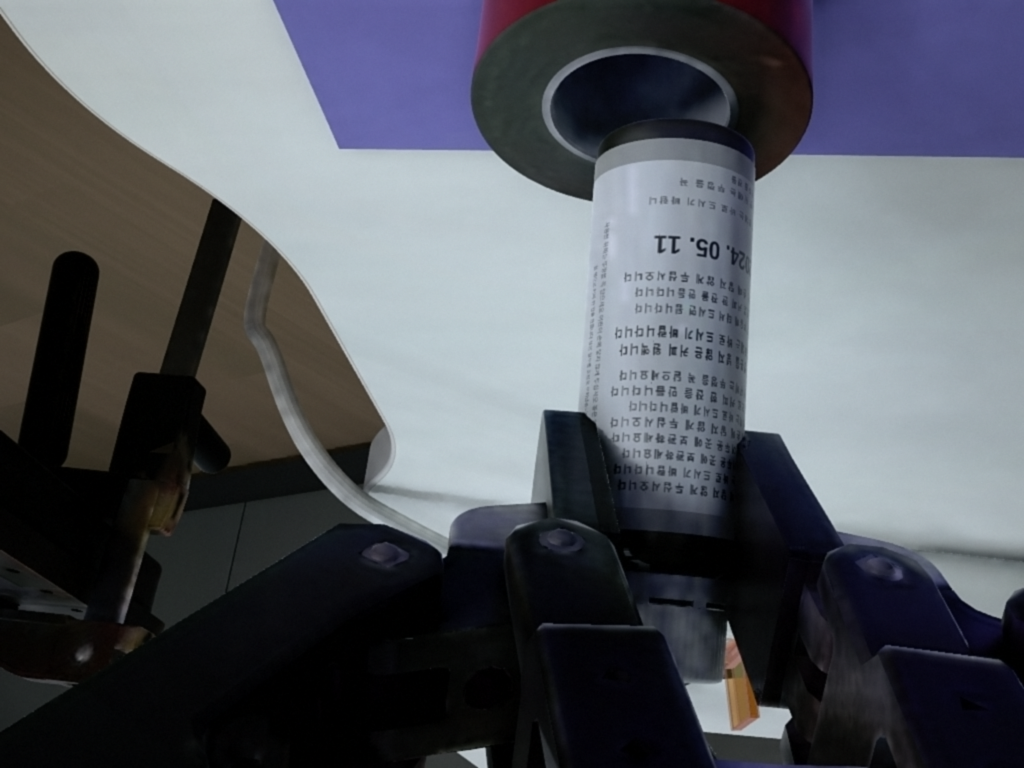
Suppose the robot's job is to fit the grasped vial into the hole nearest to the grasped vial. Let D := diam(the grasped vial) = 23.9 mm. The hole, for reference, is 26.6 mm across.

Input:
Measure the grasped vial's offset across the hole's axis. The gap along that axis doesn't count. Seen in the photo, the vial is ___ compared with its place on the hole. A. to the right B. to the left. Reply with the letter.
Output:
A

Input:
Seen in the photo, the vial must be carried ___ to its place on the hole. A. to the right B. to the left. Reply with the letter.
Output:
B

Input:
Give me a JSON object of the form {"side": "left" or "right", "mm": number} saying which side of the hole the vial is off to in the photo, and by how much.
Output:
{"side": "right", "mm": 6}

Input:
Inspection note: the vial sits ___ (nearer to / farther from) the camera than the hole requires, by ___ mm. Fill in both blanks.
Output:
Farther from, 1 mm

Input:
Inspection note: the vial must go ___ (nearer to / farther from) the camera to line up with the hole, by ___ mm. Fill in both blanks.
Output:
Nearer to, 1 mm

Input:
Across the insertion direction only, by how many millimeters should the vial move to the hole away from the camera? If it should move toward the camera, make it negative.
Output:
-1 mm

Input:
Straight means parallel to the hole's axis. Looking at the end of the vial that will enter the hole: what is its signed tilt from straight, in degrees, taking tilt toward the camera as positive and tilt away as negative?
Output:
13°
